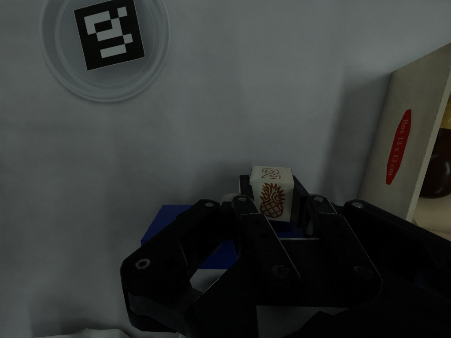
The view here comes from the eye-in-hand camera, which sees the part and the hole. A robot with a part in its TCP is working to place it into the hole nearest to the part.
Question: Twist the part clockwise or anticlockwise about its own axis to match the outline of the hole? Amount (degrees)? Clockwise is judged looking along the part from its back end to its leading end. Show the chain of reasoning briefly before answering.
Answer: Across its leading end, its midline runs from [249, 207] to [288, 211]
Matched to the hole, that would run from [249, 209] to [288, 210]
So it's rolled about 8° clockwise
So: Anticlockwise, 8 degrees

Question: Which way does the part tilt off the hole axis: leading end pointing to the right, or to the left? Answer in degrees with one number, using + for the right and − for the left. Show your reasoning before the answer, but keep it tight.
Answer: Leading end at [268, 209]
20 mm back along its center line: [270, 185]
If it were straight, that would be at [270, 185]
The difference has a component of 0.6 px to the right
At about 1.41 px/mm, that's 0.6 / 1.41 = 0.4 mm
Its back end leans asin(0.4 / 20) = 1° that way, so its leading end points to the left
So: -1

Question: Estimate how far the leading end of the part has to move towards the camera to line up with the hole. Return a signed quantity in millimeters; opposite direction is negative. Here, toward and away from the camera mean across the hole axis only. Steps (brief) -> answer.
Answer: Leading end at [268, 209], hole at [268, 219]
Gap along the axis ≈ 7.1 mm
Pushed straight in, it lands at [268, 217]
Its miss has a component of 1.8 px further from the camera
Scale that way ≈ 0.71 px/mm
Offset = 1.8 / 0.71 = 2.5 mm
So: 2.5

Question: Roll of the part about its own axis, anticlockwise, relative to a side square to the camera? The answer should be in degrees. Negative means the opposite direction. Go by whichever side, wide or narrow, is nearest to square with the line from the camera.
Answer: 2

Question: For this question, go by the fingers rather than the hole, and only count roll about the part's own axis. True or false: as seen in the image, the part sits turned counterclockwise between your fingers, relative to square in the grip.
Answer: False

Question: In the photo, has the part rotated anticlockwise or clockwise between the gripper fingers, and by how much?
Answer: It has rotated 10° clockwise between the fingers.
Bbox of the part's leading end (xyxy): [247, 198, 290, 222]
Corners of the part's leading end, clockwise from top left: [250, 198], [287, 202], [290, 222], [247, 218]
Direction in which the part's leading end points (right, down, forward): [0.00, 0.94, 0.35]
